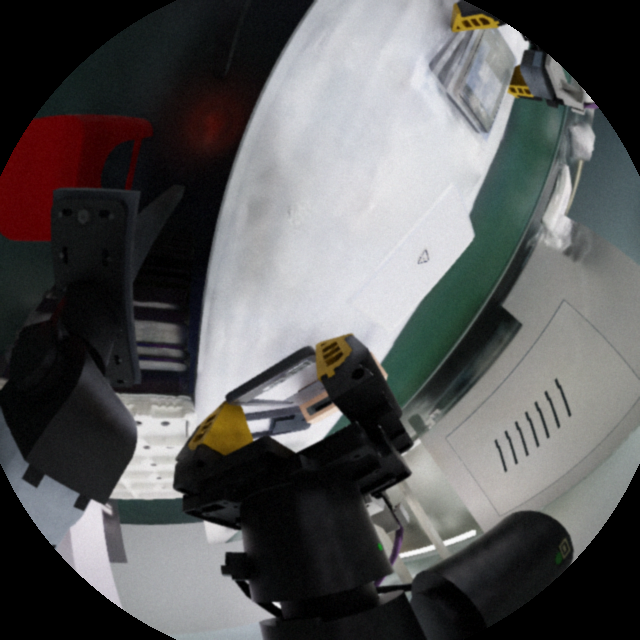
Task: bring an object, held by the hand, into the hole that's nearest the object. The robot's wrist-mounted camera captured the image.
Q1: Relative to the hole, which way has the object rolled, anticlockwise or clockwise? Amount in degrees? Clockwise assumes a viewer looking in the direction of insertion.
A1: 1° clockwise
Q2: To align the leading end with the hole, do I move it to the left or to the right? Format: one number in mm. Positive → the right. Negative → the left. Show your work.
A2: Leading end at (321, 390), hole at (338, 395)
Gap along the axis ≈ 5.9 mm
Pushed straight in, it lands at (322, 391)
Its miss has a component of 15.9 px to the left
Scale that way ≈ 0.76 px/mm
Offset = 15.9 / 0.76 = 20.9 mm
=> 20.9
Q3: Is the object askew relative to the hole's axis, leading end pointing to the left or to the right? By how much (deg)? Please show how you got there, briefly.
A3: Leading end at (321, 390)
50 mm back along its center line: (310, 387)
If it were straight, that would be at (312, 381)
The difference has a component of 2.1 px to the left
At about 0.89 px/mm, that's 2.1 / 0.89 = 2.4 mm
Its rear end leans asin(2.4 / 50) = 3° that way, so its leading end points to the right
=> 3° right
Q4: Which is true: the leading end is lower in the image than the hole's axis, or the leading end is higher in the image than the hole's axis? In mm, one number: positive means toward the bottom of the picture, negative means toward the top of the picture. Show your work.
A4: Leading end at (321, 390), hole at (338, 395)
Gap along the axis ≈ 5.9 mm
Pushed straight in, it lands at (322, 391)
Its miss has a component of 4.7 px toward the top of the picture
Scale that way ≈ 0.75 px/mm
Offset = 4.7 / 0.75 = 6.3 mm
=> -6.3
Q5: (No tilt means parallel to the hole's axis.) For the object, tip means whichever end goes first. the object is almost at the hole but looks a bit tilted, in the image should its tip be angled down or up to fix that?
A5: its tip should be angled down.
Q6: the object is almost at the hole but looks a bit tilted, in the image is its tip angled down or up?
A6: its tip is angled up.
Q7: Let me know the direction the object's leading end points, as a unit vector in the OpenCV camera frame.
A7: [0.25, 0.33, 0.91]
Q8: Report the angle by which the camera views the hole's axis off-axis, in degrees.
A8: 12
